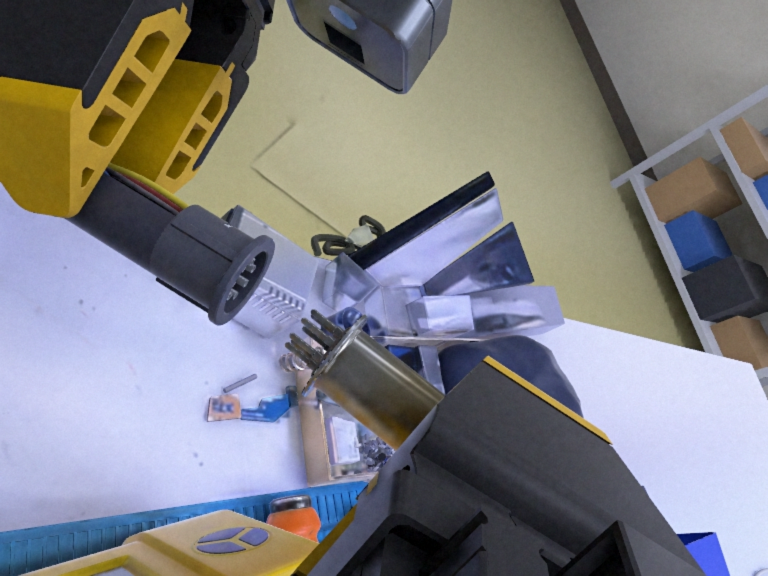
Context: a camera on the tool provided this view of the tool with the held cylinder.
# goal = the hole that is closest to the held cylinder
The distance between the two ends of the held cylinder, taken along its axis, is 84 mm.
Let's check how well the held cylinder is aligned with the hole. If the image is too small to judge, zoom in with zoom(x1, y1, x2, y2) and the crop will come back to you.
zoom(110, 140, 460, 490)
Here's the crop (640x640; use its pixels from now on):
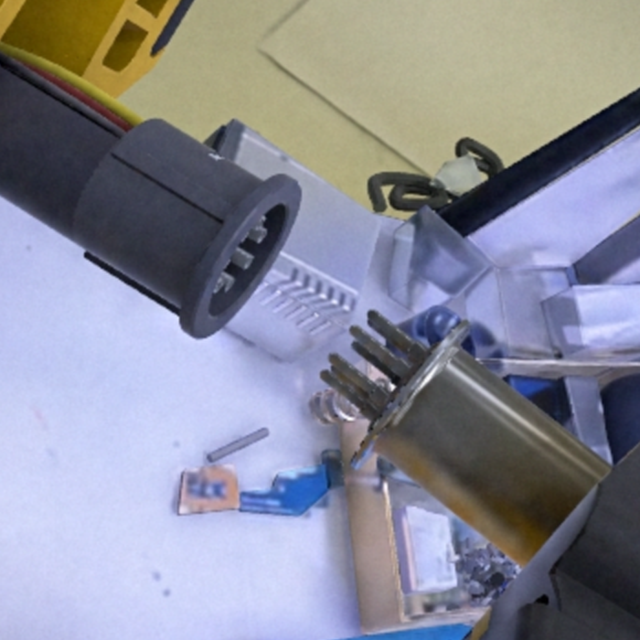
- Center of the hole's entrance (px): x=249, y=261
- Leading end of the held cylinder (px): x=346, y=341
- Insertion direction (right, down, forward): [-0.85, -0.52, 0.04]
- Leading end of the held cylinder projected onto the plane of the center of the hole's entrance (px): x=237, y=274
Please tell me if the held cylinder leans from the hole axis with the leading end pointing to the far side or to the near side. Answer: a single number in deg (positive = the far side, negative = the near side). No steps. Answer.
1
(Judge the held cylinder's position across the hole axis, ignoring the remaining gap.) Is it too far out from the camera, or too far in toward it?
Too far in toward the camera, 2 mm.
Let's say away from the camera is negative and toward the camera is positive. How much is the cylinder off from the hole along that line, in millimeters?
+2 mm
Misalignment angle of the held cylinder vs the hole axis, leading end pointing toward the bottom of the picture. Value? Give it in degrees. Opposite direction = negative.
-6
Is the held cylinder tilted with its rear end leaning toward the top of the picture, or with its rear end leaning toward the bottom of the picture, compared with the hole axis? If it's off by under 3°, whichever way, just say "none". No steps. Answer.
Down
